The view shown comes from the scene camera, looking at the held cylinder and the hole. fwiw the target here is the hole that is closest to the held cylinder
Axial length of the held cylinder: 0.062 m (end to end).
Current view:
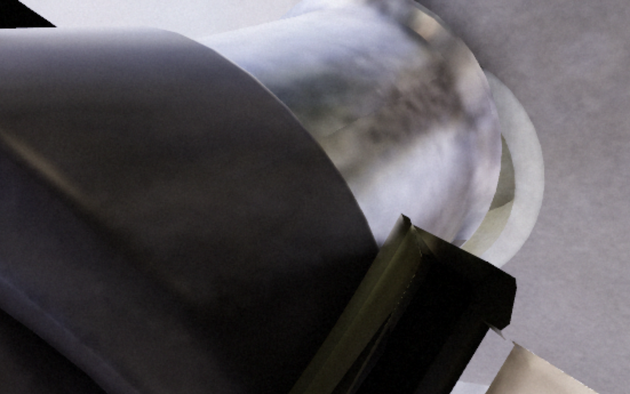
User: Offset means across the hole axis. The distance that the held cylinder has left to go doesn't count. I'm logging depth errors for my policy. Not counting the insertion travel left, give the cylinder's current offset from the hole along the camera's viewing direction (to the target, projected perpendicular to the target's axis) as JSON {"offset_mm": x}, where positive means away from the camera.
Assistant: {"offset_mm": -9}
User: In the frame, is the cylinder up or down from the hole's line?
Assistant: It's up from the line in the frame.
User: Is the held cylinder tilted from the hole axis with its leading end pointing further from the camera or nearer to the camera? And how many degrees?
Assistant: 0°
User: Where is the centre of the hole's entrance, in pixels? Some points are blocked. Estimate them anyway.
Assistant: [405, 188]
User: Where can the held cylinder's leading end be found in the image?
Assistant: [357, 158]
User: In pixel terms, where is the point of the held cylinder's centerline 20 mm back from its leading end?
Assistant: [261, 219]
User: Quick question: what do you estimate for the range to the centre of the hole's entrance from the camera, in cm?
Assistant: 7.7 cm
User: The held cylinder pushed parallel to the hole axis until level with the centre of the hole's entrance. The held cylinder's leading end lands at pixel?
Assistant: [411, 124]
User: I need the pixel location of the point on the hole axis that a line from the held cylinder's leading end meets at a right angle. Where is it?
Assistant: [358, 228]
